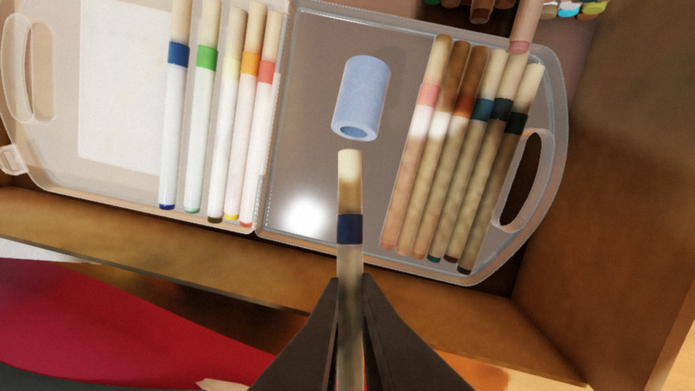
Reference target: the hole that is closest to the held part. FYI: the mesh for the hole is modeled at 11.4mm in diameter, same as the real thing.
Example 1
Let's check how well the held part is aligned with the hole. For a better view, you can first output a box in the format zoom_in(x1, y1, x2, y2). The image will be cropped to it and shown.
zoom_in(290, 110, 420, 240)
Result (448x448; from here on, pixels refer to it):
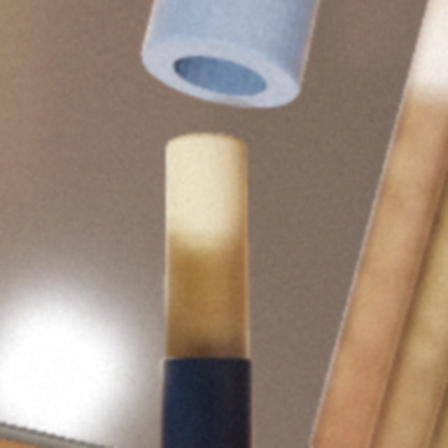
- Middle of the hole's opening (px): (219, 76)
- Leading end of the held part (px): (206, 141)
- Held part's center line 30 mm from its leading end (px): (206, 390)
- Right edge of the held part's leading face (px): (246, 142)
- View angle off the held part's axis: 75 degrees
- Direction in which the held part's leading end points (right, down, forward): [0.00, -1.00, 0.10]
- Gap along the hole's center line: 7.3 mm
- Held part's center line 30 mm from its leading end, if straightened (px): (150, 384)
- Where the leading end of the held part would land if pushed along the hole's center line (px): (219, 84)
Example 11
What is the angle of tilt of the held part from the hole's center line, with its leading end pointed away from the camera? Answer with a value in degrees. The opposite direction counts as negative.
-1
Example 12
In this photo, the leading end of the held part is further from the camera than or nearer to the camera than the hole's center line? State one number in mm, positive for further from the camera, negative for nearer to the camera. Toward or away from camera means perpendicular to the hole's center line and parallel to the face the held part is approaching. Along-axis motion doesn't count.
+2.7
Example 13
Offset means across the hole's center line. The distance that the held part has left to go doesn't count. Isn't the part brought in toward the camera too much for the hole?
No
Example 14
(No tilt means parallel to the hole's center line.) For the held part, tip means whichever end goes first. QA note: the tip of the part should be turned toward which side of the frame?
Right
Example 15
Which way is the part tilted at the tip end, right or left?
Left
